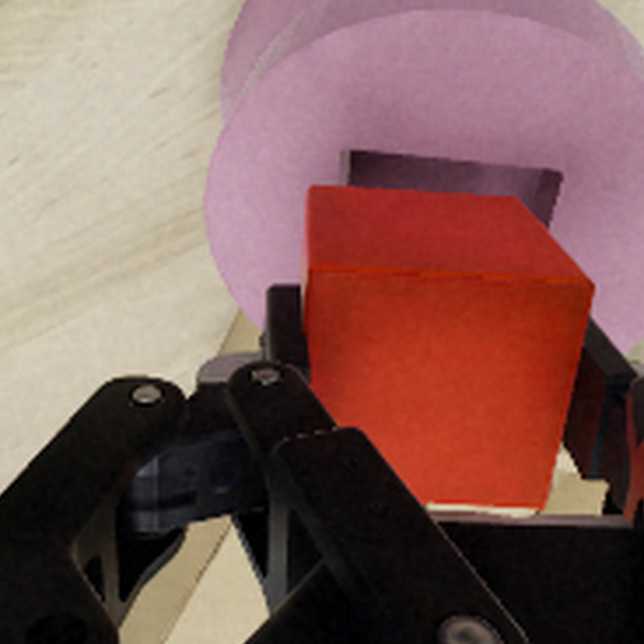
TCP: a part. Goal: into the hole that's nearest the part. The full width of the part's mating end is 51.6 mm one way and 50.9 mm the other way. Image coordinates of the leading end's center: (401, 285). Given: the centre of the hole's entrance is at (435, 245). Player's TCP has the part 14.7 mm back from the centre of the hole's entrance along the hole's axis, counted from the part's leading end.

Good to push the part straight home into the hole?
Not yet. Swing the part's back end 10° left and 17° to the far side, pivoting on its leading end. Move the part 7.5 mm right and 2.4 mm to the near side. Then slide it straight in.
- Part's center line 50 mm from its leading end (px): (430, 392)
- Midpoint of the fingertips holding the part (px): (413, 324)
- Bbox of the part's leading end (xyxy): [293, 182, 520, 380]
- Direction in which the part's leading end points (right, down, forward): [0.03, -0.37, 0.93]
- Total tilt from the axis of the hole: 20°
